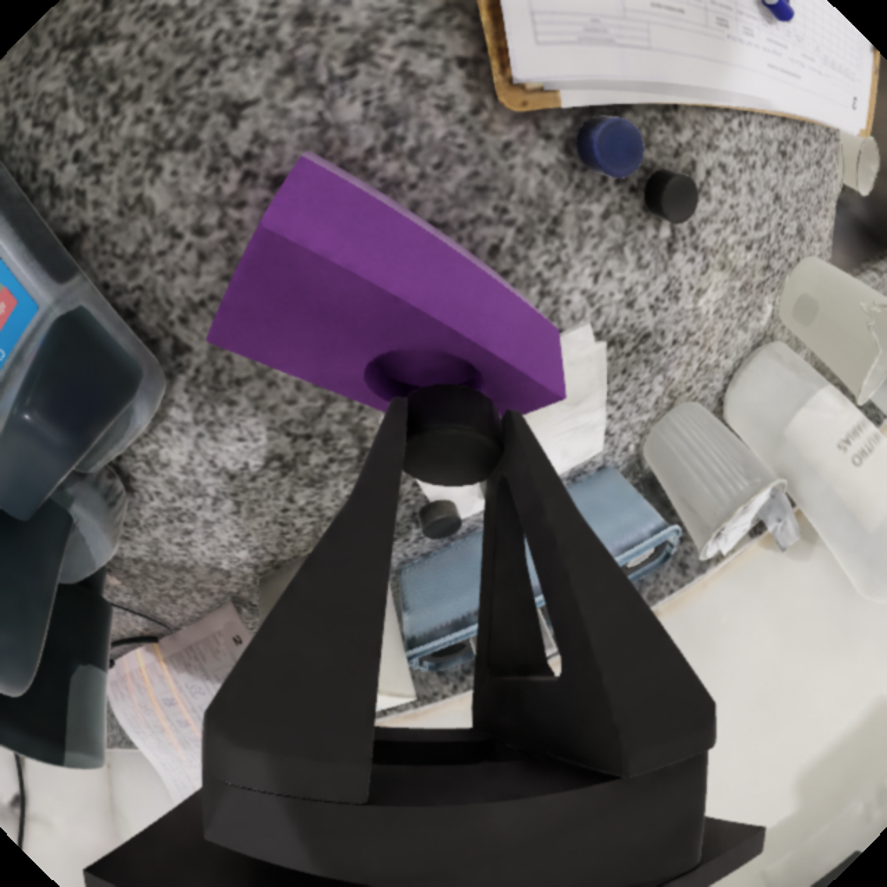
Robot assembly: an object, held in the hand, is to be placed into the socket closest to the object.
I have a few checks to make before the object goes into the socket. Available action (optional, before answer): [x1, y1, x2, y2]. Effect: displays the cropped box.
[320, 230, 640, 550]
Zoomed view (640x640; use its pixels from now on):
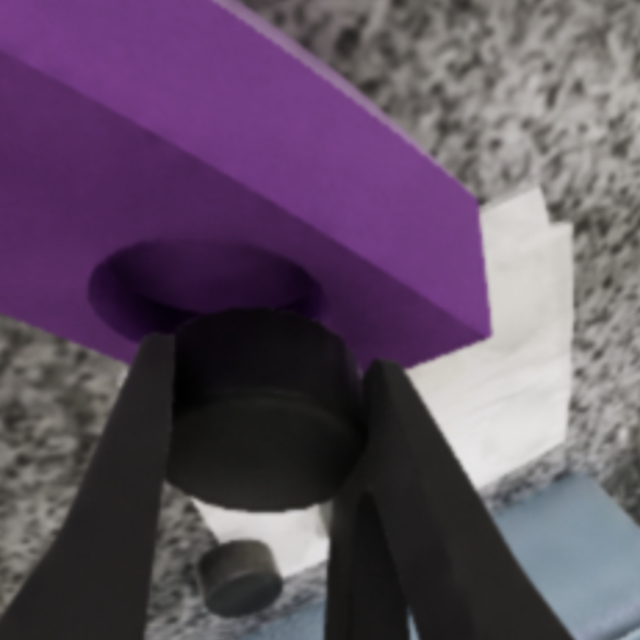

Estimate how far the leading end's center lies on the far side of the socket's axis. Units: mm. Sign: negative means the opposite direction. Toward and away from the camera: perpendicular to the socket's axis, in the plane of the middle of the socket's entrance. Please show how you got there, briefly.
Leading end at (256, 375), socket at (207, 306)
Gap along the axis ≈ 8.2 mm
Pushed straight in, it lands at (259, 319)
Its miss has a component of 9.7 px further from the camera
Scale that way ≈ 3.89 px/mm
Offset = 9.7 / 3.89 = 2.5 mm
Answer: 2.5

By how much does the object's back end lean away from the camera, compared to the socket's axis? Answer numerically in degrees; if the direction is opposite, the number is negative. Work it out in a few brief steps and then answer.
If it were straight, the object would be seen about 64° from end-on
It's seen about 51° from end-on
Its back end leans 64 - 51 = 13° nearer to the camera, so its leading end points further from the camera
Answer: -13

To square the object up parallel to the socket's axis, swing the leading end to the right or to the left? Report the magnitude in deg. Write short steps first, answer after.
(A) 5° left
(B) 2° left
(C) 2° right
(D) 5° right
Leading end at (256, 375)
10 mm back along its center line: (256, 440)
If it were straight, that would be at (252, 449)
The difference has a component of 3.0 px to the right
At about 8.28 px/mm, that's 3.0 / 8.28 = 0.4 mm
Its back end leans asin(0.4 / 10) = 2° that way, so its leading end points to the left
Answer: C

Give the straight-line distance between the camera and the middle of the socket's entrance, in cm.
10.4 cm

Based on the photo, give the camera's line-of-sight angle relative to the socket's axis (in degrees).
59

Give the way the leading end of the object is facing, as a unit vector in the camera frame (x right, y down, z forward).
[0.01, -0.81, 0.58]
